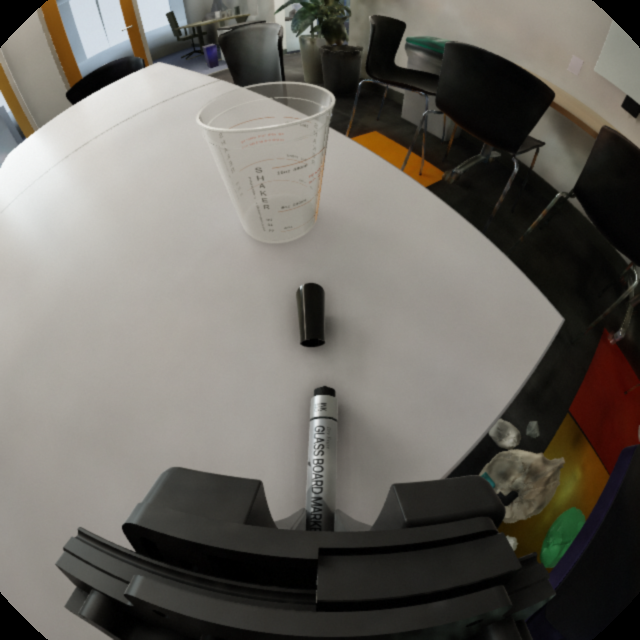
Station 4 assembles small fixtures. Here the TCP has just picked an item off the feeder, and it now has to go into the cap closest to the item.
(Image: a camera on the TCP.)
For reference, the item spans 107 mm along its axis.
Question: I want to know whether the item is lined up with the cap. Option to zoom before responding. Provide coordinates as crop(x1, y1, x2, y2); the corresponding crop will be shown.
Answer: crop(250, 310, 430, 490)
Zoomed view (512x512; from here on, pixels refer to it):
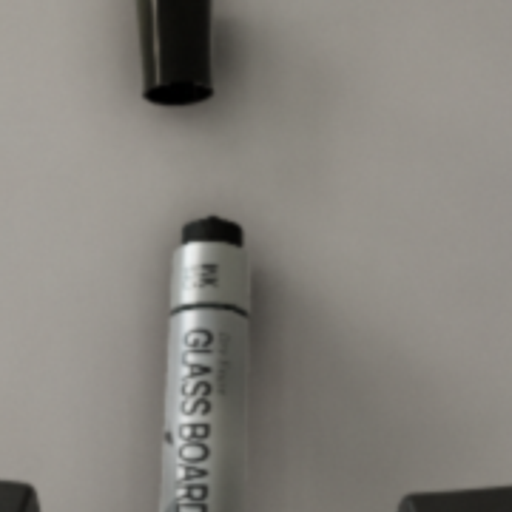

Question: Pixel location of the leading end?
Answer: (213, 215)

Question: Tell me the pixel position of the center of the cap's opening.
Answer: (178, 94)

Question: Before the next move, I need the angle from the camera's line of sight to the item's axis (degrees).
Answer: 64.5°

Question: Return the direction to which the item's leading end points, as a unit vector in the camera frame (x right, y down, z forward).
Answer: [0.04, -0.78, 0.62]

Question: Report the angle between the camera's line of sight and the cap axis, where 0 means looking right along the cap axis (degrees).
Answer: 70.3°

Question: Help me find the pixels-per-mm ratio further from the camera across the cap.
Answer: 1.5

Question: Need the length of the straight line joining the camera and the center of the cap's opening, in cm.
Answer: 18.5 cm

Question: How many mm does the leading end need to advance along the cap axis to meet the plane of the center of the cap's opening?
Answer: 28 mm

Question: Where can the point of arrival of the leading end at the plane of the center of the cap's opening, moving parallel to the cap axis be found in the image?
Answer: (205, 96)

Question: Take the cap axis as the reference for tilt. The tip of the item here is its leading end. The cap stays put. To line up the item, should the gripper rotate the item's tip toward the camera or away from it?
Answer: Rotate the tip 14.4° toward the camera.

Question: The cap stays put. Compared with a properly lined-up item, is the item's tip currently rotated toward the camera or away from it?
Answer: The tip is rotated 14.4° away from the camera.

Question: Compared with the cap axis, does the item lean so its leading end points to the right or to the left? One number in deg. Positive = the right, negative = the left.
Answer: 5.0

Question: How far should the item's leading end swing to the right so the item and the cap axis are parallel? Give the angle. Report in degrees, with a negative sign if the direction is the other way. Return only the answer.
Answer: -5.0
